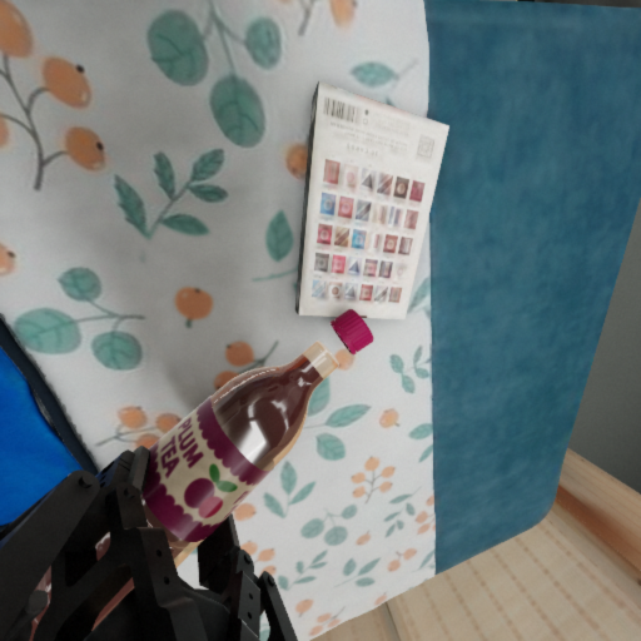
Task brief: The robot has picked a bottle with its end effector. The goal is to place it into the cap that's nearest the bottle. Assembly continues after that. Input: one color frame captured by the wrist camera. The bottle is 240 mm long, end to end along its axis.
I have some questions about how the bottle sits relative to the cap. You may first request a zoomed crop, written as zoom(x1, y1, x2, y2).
zoom(230, 300, 380, 450)
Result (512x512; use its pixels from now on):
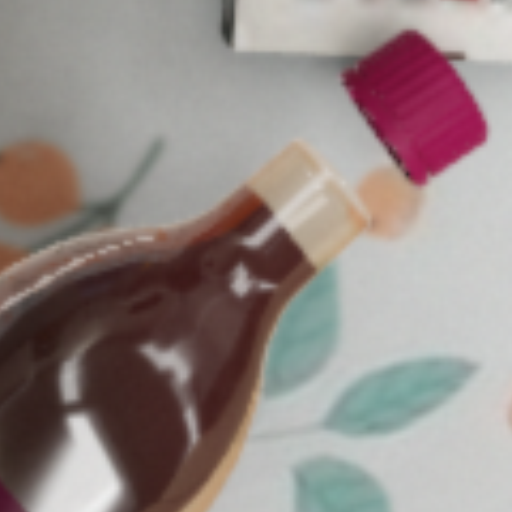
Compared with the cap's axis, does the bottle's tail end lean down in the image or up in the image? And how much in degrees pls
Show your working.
Leading end at [332, 181]
50 mm back along its center line: [158, 343]
If it were straight, that would be at [149, 312]
The difference has a component of 28.8 px down in the image
At about 4.72 px/mm, that's 28.8 / 4.72 = 6.1 mm
Its tail end leans asin(6.1 / 50) = 7° that way, so its leading end points up in the image
Answer: down, 7°
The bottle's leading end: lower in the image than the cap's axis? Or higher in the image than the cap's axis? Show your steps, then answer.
Leading end at [332, 181], cap at [377, 131]
Gap along the axis ≈ 14.7 mm
Pushed straight in, it lands at [385, 142]
Its miss has a component of 13.7 px down in the image
Scale that way ≈ 4.53 px/mm
Offset = 13.7 / 4.53 = 3.0 mm
Answer: lower
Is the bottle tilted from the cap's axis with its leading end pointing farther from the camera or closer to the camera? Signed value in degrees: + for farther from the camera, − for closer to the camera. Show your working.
If it were straight, the bottle would be seen about 92° from end-on
It's seen about 79° from end-on
Its tail end leans 92 - 79 = 13° closer to the camera, so its leading end points farther from the camera
Answer: 13
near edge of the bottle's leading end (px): [340, 173]
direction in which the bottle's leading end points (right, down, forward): [0.73, -0.63, 0.25]
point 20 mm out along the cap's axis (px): [304, 184]
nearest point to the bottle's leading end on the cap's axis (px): [324, 169]
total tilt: 14°
